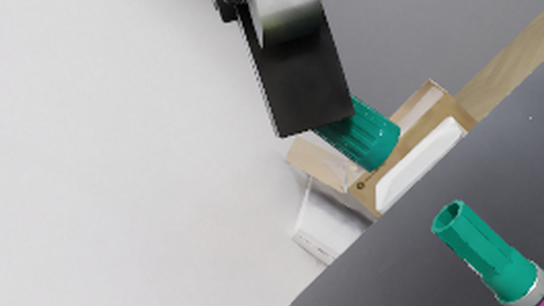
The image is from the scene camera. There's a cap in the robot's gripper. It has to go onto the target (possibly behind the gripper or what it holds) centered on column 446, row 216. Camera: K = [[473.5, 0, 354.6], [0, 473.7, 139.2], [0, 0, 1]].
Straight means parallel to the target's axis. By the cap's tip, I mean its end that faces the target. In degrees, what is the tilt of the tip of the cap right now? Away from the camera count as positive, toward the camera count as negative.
+3.3°
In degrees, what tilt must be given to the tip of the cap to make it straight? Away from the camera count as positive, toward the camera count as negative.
-3.3°
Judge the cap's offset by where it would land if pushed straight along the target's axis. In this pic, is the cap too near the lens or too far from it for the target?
Too far
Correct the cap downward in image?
Yes
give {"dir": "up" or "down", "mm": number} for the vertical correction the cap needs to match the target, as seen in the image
{"dir": "down", "mm": 2}
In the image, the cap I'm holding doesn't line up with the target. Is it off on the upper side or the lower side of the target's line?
upper
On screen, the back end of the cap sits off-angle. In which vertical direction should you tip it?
Up
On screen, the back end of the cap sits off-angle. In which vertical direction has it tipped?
Down
